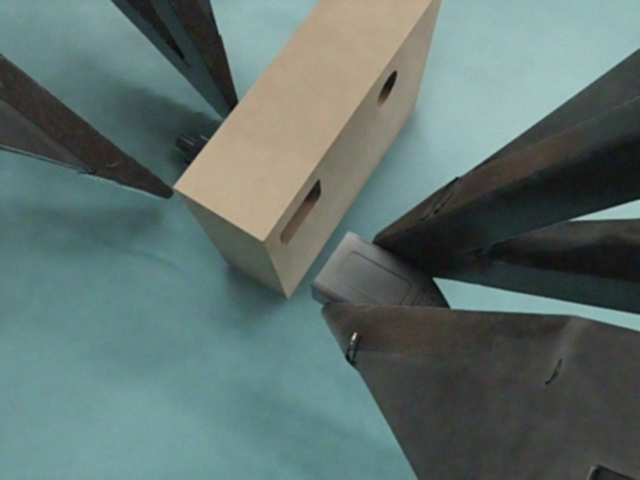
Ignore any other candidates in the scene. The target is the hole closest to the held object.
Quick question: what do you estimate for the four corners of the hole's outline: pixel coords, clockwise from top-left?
[319, 176], [321, 195], [283, 250], [278, 235]

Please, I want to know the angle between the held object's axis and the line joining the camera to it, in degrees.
77

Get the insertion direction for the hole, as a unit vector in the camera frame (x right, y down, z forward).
[-0.84, -0.50, 0.20]

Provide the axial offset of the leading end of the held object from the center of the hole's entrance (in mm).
15

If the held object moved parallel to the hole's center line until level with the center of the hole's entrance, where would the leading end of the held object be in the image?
[278, 233]

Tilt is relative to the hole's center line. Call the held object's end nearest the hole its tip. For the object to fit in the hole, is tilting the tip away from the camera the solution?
No

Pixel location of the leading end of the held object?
[328, 263]

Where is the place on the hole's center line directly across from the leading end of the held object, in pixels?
[348, 241]

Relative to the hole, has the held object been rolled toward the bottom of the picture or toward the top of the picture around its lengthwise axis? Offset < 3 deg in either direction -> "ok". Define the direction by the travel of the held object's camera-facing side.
up

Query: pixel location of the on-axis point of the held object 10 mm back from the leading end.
[363, 284]

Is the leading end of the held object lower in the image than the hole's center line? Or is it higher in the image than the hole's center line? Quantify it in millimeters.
7 mm lower

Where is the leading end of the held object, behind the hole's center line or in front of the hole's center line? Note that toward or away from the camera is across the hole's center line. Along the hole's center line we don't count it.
in front

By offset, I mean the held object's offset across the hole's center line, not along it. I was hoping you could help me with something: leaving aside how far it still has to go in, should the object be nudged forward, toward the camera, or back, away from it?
back

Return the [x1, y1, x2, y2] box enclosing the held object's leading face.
[307, 227, 347, 299]

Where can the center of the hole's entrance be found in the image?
[301, 214]
